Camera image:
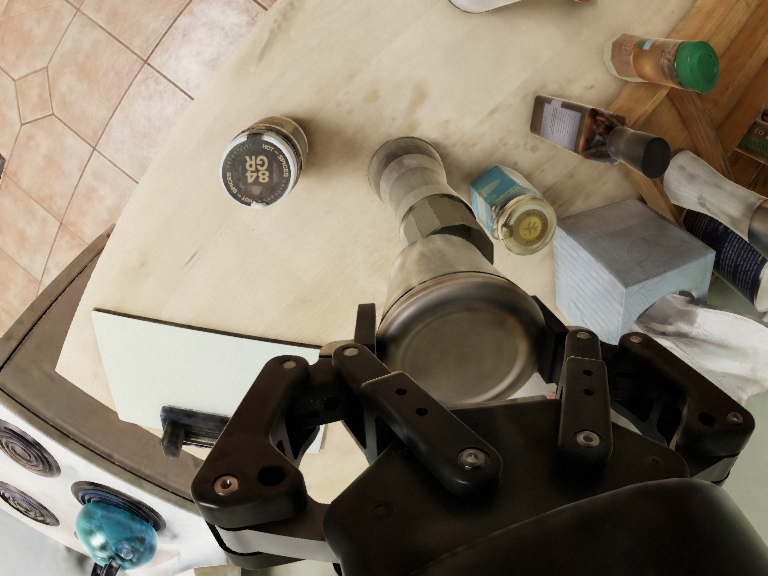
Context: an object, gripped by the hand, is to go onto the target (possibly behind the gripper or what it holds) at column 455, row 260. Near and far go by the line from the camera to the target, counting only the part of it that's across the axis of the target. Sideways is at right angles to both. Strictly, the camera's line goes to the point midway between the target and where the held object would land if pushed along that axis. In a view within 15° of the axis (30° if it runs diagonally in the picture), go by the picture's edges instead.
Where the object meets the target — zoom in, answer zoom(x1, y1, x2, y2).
zoom(330, 150, 600, 420)
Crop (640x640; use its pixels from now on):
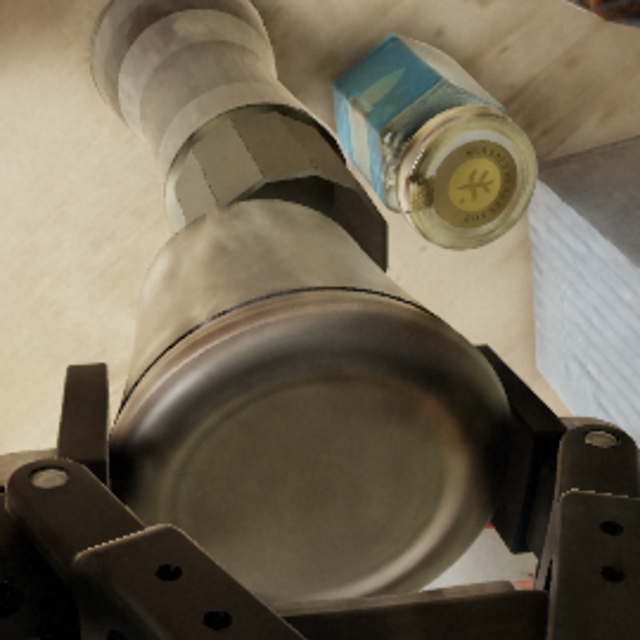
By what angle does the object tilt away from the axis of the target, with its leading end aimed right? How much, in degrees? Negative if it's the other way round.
2
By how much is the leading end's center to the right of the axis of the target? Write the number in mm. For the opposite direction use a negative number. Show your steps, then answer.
Leading end at (256, 308), target at (296, 261)
Gap along the axis ≈ 10.6 mm
Pushed straight on, it lands at (245, 282)
Its miss has a component of 54.9 px left
Scale that way ≈ 4.66 px/mm
Offset = 54.9 / 4.66 = 11.8 mm
=> -11.8
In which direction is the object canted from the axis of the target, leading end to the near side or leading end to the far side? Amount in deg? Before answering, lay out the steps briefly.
Leading end at (256, 308)
50 mm back along its center line: (303, 455)
If it were straight, that would be at (322, 465)
The difference has a component of 16.2 px to the near side
At about 4.5 px/mm, that's 16.2 / 4.5 = 3.6 mm
Its tail end leans asin(3.6 / 50) = 4° that way, so its leading end points to the far side
=> 4° to the far side
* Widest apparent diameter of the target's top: 198 px
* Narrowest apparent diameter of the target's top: 167 px
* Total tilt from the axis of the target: 5°
